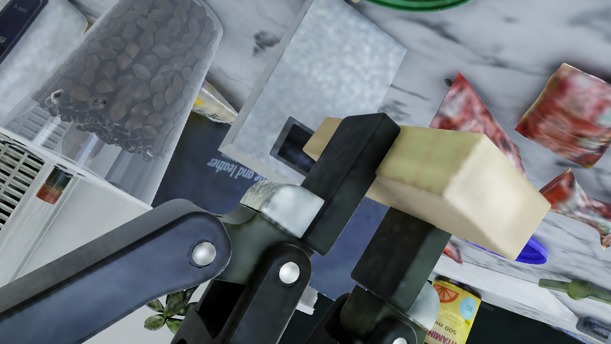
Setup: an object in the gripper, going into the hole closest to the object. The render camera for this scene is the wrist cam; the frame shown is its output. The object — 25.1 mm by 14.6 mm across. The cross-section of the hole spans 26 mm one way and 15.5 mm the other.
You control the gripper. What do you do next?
Swing the object's rear end 11.2 degrees toward the top of the picture and 2.7 degrees further from the camera, pivoting on its leading end. Roll it 5.8 degrees anticlockwise, as seen from its rear end. Move the object 2.2 mm toward the top of the picture and 3.5 mm further from the camera. Then push it straight in.

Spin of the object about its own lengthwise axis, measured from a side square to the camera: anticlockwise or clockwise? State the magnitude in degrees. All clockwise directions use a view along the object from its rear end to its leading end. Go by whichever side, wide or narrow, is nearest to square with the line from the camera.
Clockwise, 22.2 degrees
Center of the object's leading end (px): (339, 154)
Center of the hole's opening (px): (310, 154)
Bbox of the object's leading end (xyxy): [301, 115, 374, 190]
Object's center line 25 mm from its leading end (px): (374, 164)
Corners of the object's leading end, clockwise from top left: (326, 115), (374, 158), (351, 190), (301, 149)
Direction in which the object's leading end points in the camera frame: [-0.35, -0.16, 0.92]
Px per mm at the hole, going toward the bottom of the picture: 2.3
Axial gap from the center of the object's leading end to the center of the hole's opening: 34.4 mm
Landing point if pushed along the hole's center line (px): (303, 160)
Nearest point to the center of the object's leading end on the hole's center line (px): (346, 146)
